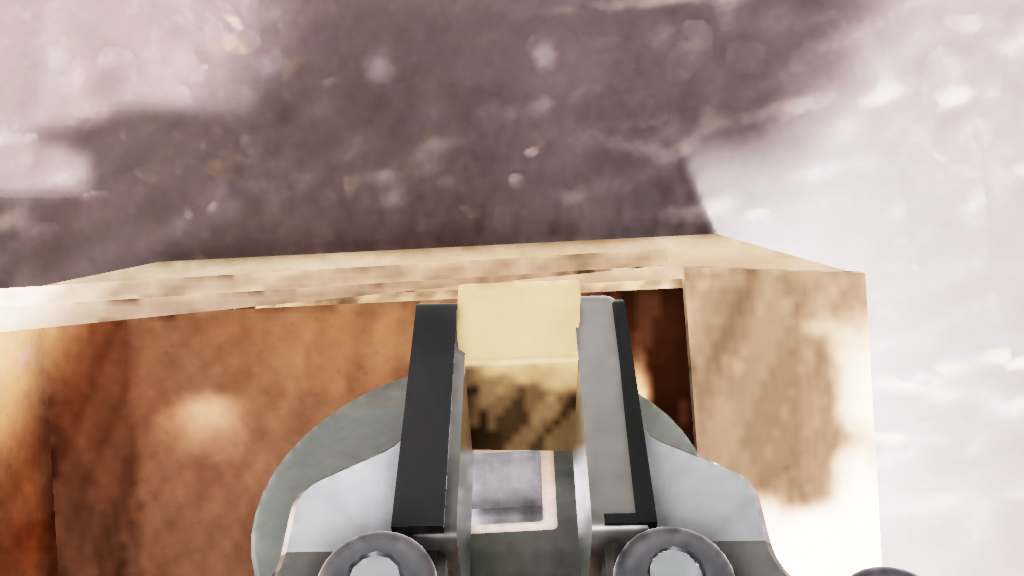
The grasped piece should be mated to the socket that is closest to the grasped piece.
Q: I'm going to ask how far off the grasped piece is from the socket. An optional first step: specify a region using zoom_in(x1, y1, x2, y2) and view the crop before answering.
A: zoom_in(290, 186, 680, 576)
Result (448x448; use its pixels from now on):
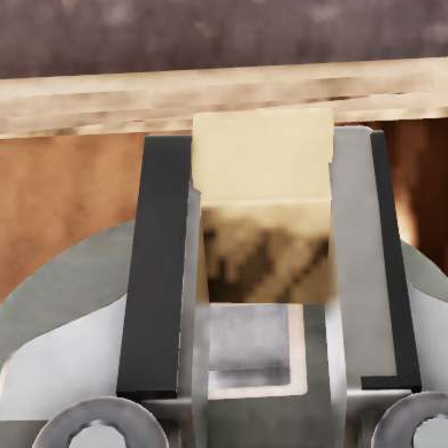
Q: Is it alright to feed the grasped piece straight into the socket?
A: No. Swing the grasped piece's rear end 4° left and 16° away from the camera, pivoting on its leading end. Move the grasped piece 0.8 cm left. Then guide it straight in.
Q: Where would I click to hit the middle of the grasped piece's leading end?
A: (267, 257)
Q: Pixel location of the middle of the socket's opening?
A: (218, 345)
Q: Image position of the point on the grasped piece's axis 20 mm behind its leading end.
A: (271, 150)
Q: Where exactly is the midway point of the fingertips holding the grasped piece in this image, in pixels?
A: (265, 182)
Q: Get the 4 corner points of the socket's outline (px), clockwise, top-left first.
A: (153, 310), (287, 303), (290, 385), (142, 393)
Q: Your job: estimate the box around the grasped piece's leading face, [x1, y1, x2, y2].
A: [195, 211, 339, 306]
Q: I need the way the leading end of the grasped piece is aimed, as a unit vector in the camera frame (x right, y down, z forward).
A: [-0.01, 0.71, 0.71]
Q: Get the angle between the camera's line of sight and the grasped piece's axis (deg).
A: 37°
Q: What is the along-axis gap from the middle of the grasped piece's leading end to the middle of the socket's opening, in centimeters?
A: 1.4 cm
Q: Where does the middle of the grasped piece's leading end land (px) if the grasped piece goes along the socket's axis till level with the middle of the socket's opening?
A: (275, 340)
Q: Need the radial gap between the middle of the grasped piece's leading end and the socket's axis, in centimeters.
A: 0.8 cm
